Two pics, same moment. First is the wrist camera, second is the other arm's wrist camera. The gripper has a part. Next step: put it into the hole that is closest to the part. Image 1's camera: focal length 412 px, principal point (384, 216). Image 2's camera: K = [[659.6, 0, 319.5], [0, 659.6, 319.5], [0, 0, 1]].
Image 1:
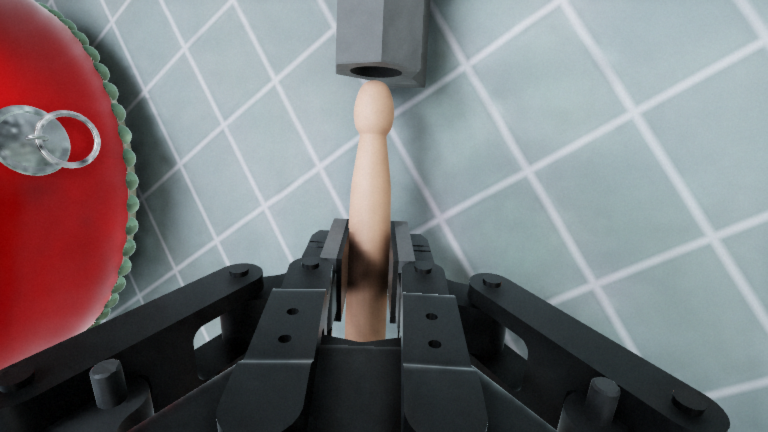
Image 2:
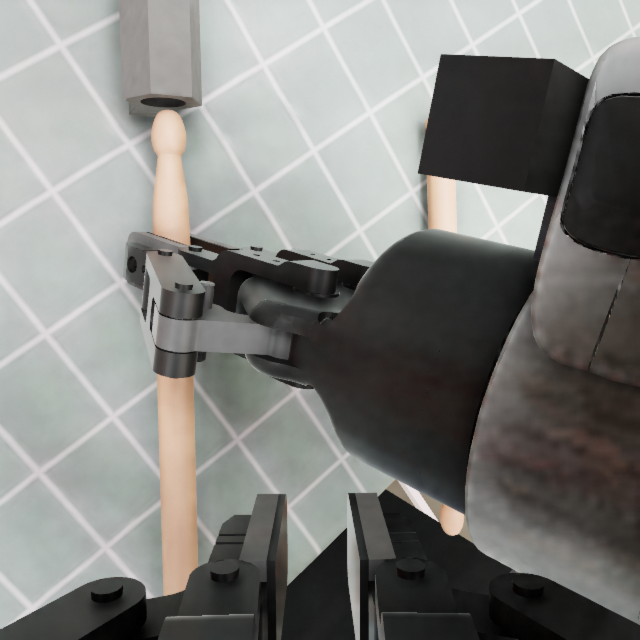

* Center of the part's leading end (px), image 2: (168, 110)
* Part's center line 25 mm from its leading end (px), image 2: (169, 173)
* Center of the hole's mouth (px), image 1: (376, 72)
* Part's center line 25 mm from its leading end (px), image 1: (372, 155)
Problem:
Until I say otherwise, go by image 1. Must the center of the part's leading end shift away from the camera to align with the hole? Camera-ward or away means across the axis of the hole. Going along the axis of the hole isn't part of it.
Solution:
Yes
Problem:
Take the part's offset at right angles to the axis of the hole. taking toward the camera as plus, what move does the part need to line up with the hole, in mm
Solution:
-3 mm
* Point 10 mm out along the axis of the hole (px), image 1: (374, 101)
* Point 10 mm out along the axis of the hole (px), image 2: (164, 127)
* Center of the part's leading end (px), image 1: (375, 81)
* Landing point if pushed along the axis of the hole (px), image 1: (375, 70)
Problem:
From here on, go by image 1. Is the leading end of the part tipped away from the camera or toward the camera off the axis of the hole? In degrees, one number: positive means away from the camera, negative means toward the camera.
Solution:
0
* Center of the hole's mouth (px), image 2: (163, 102)
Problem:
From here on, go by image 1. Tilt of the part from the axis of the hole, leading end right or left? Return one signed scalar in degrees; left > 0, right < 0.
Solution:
0
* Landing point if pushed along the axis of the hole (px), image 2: (167, 101)
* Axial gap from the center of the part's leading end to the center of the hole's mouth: 3 mm
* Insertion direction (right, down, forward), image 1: [0.04, -0.99, -0.13]
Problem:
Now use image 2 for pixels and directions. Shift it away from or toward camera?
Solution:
Away
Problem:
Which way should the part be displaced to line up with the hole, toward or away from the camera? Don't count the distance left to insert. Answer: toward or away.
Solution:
away
